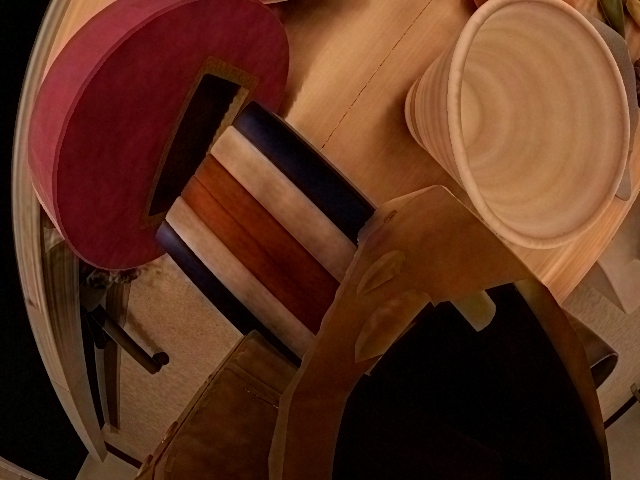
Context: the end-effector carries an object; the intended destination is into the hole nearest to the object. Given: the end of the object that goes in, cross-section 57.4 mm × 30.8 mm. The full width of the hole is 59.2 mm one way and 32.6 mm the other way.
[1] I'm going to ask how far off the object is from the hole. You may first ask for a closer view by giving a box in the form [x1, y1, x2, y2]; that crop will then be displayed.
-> [50, 0, 430, 380]
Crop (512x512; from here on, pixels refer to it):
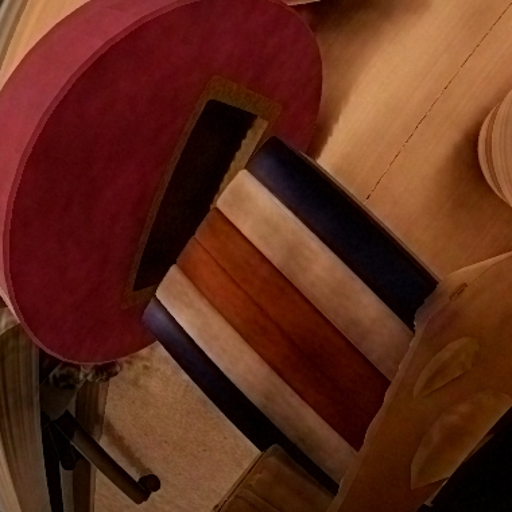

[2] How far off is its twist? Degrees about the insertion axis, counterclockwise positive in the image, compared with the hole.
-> -6

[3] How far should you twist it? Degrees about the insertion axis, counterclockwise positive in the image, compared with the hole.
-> +6

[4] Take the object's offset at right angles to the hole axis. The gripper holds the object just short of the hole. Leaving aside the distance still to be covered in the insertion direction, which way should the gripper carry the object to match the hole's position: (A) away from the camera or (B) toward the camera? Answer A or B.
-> A

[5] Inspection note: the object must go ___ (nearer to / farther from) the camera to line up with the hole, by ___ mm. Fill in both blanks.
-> Farther from, 7.3 mm

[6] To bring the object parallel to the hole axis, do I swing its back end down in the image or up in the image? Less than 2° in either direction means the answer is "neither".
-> up

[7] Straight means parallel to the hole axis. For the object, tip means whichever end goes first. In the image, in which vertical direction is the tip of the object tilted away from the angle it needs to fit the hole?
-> Up

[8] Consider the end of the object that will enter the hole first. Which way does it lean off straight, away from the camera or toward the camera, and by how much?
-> Toward the camera, 2°

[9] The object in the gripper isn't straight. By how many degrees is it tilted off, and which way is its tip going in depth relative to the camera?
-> 2°, tip toward the camera
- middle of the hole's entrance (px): (198, 200)
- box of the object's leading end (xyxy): [136, 131, 315, 319]
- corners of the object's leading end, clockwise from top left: (268, 131), (315, 160), (201, 300), (136, 319)
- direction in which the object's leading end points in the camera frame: [-0.70, -0.71, -0.01]
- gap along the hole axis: 17.8 mm
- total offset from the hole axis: 7.9 mm
